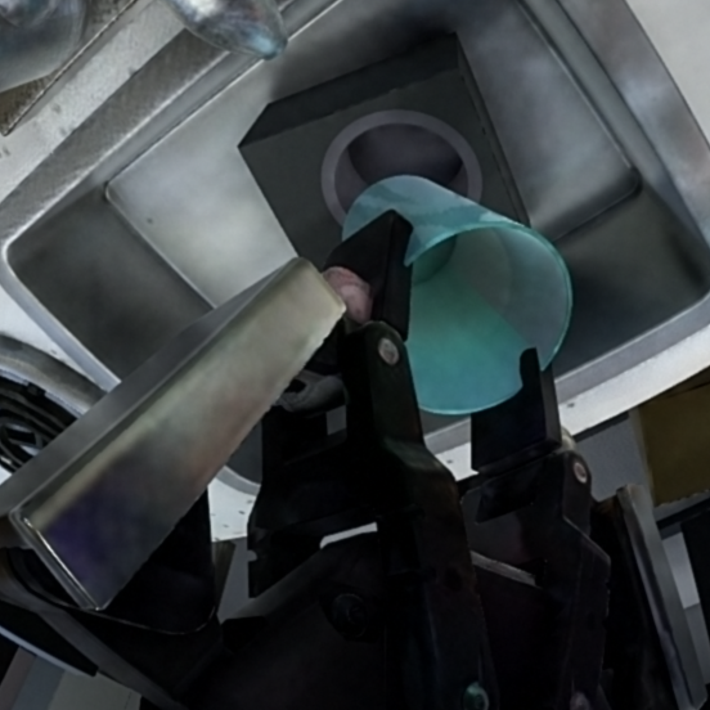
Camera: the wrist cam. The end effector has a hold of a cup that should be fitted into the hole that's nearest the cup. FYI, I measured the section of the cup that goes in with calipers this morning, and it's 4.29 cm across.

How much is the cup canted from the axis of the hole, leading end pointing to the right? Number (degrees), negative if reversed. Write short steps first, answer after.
Leading end at [401, 233]
50 mm back along its center line: [457, 296]
If it were straight, that would be at [387, 342]
The difference has a component of 62.0 px to the right
At about 4.09 px/mm, that's 62.0 / 4.09 = 15.2 mm
Its tail end leans asin(15.2 / 50) = 18° that way, so its leading end points to the left
Answer: -18
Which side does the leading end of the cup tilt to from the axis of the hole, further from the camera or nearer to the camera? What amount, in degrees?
further, 17°
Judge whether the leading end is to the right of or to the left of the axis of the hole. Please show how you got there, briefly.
Leading end at [401, 233], hole at [400, 185]
Gap along the axis ≈ 18.8 mm
Pushed straight in, it lands at [405, 203]
Its miss has a component of 6.4 px to the right
Scale that way ≈ 2.94 px/mm
Offset = 6.4 / 2.94 = 2.2 mm
Answer: right
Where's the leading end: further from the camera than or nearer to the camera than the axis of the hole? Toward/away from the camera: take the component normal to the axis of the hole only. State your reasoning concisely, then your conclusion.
Leading end at [401, 233], hole at [400, 185]
Gap along the axis ≈ 18.8 mm
Pushed straight in, it lands at [405, 203]
Its miss has a component of 16.7 px further from the camera
Scale that way ≈ 2.51 px/mm
Offset = 16.7 / 2.51 = 6.7 mm
Answer: further
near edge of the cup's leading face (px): [403, 174]
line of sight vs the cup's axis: 24°
